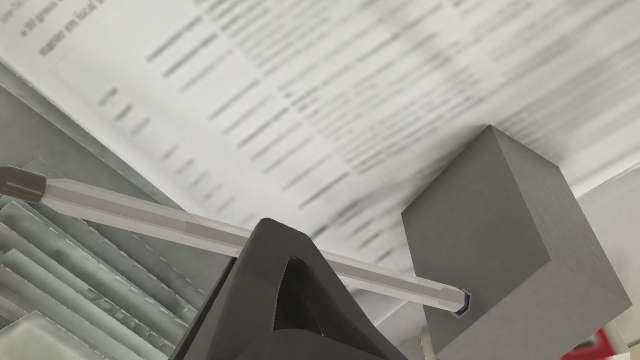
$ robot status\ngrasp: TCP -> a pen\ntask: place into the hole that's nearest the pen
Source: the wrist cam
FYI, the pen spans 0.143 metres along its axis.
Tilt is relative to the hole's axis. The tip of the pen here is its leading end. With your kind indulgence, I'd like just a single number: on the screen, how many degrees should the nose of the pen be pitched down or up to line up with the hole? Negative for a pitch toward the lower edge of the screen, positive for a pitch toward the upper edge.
-7°
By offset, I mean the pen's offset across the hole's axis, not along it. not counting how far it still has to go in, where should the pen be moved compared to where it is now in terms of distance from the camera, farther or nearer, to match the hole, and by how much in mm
farther, 8 mm
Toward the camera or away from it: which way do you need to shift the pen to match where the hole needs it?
Away
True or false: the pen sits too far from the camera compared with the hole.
False
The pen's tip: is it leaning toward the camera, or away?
away
